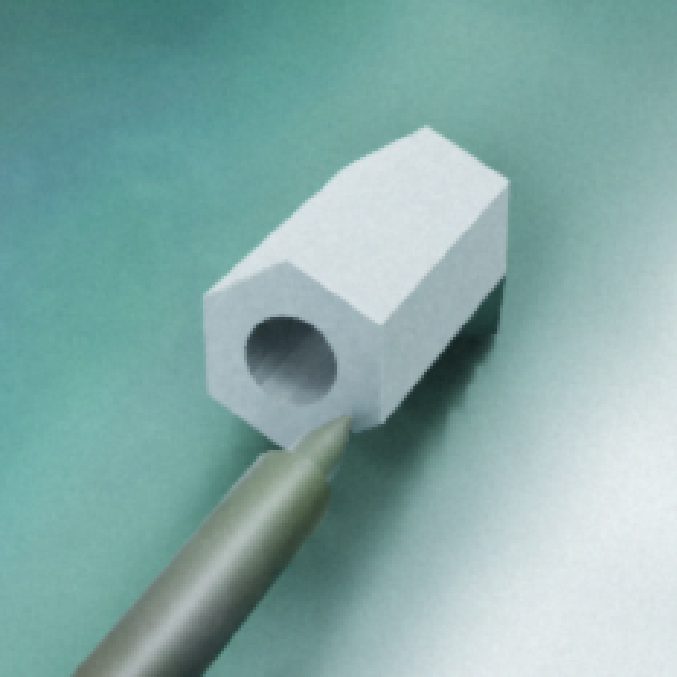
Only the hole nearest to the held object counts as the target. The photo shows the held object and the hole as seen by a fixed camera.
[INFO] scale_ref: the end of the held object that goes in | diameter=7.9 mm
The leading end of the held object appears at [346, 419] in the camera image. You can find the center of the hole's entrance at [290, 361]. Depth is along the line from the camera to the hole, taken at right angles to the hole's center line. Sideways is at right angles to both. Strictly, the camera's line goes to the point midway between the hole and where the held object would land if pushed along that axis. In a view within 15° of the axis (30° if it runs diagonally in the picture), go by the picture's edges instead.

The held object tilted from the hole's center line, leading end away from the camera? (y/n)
no
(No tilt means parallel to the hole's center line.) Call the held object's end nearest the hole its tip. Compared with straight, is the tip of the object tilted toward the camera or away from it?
The tip is tilted 5° toward the camera.
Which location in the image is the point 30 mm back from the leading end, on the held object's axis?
[195, 604]
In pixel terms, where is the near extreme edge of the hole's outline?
[317, 329]
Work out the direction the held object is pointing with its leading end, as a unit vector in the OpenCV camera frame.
[0.53, -0.54, 0.65]
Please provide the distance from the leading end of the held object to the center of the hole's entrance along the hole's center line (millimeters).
2.6 mm
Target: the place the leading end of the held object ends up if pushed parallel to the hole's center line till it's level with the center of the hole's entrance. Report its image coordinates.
[356, 407]
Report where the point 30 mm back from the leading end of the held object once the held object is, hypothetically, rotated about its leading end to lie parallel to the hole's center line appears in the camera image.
[206, 585]
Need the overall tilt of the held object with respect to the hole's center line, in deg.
5 degrees
